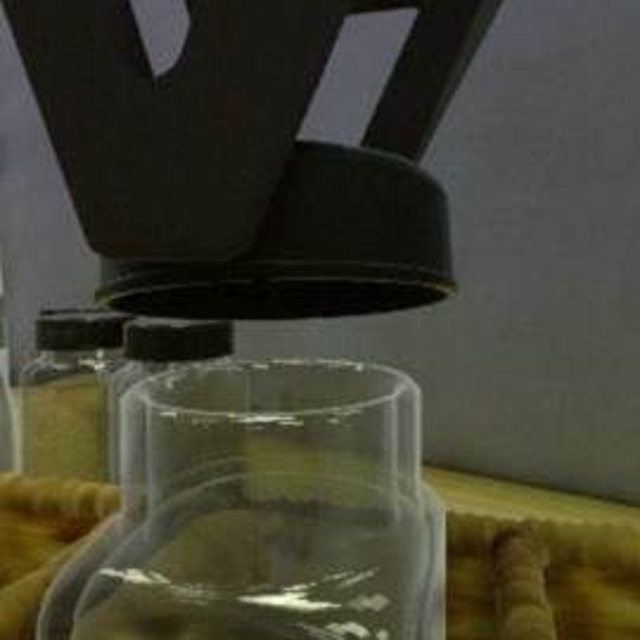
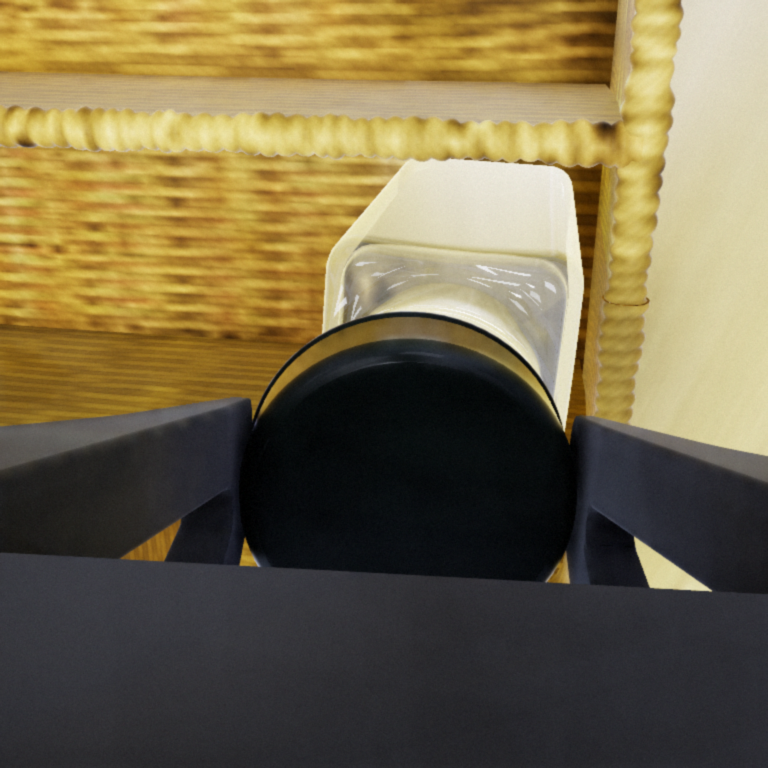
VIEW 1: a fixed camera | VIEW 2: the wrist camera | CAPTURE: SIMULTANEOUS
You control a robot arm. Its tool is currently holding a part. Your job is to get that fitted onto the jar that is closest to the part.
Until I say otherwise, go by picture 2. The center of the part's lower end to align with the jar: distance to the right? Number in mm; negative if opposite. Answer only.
1.6
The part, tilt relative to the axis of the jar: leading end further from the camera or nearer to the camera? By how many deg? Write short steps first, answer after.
If it were straight, the part would be seen about 29° from end-on
It's seen about 24° from end-on
Its back end leans 29 - 24 = 5° nearer to the camera, so its leading end points further from the camera
So: 5° further
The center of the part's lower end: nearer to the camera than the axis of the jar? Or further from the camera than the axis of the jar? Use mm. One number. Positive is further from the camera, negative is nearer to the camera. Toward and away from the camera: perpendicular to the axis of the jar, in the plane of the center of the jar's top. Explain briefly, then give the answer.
Picture 2: leading end at (406, 463), jar at (430, 421)
Picture 1: leading end at (283, 306), jar at (275, 380)
Let g be the gap along the axis, d the offset away from picture 2's camera, and s the offset to the right in picture 2
s ≈ -1.6 mm
In picture 2 it looks 6.4 mm out along the axis: 0.44 g + 0.9 d + 0.01 s = 6.4
In picture 1 it looks 9.2 mm out along the axis: 0.98 g - 0.1 d + 0.16 s = 9.2
Solving: g = 9.9 mm, d = 2.3 mm
So: 2.3
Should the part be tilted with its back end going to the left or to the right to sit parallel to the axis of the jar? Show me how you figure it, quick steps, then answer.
Leading end at (406, 463)
10 mm back along its center line: (407, 496)
If it were straight, that would be at (395, 500)
The difference has a component of 10.4 px to the right
At about 7.85 px/mm, that's 10.4 / 7.85 = 1.3 mm
Its back end leans asin(1.3 / 10) = 7° that way, so its leading end points to the left
So: Left
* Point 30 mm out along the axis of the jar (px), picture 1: (274, 151)
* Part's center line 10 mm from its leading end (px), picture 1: (282, 229)
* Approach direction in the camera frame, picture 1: [0.00, 1.00, 0.01]
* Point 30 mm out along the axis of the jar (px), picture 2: (399, 532)
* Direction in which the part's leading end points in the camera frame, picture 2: [0.01, -0.33, 0.94]
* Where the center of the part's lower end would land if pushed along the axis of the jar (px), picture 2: (416, 432)
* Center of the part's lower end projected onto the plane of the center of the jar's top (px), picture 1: (284, 384)
